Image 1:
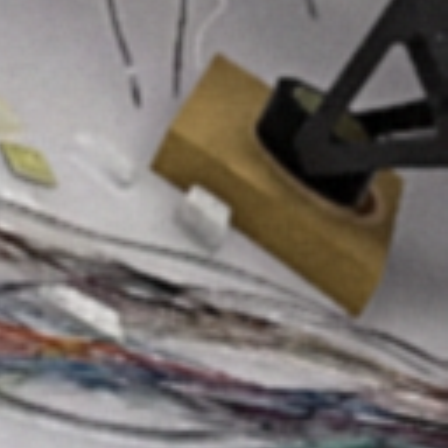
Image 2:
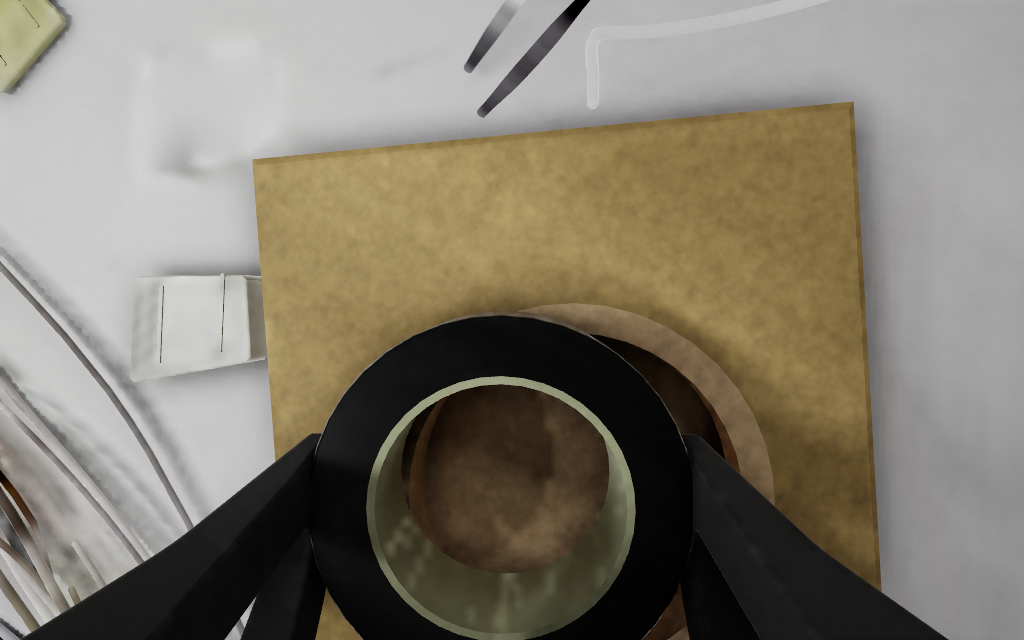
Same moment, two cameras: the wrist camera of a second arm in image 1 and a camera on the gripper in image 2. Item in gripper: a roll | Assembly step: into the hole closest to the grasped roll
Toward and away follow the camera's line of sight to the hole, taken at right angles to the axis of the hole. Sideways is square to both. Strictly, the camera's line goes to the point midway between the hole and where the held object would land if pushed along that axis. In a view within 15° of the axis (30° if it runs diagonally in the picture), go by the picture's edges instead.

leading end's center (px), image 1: (307, 164)
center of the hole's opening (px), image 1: (320, 168)
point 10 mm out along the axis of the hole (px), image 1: (331, 146)
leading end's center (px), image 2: (505, 470)
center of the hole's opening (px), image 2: (571, 499)
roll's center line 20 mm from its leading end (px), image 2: (500, 508)
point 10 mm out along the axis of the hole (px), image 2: (571, 517)
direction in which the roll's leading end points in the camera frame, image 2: [0.02, -0.05, 1.00]
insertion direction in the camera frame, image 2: [0.10, -0.03, 0.99]
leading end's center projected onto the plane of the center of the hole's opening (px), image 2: (506, 467)
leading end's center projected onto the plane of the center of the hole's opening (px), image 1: (305, 170)
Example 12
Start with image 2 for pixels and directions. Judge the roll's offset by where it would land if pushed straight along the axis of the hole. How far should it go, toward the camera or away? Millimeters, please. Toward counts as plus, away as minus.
-2.8 mm
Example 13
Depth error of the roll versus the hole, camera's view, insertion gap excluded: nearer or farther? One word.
nearer
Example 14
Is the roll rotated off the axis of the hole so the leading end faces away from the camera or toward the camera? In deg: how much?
0 degrees
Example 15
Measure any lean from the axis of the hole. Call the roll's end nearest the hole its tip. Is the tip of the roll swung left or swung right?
It's swung left.
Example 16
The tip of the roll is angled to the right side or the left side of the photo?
It is angled to the left side.
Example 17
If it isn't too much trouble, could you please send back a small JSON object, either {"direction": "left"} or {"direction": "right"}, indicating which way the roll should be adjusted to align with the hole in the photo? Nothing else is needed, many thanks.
{"direction": "right"}
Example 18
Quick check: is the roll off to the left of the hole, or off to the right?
It's off to the left.
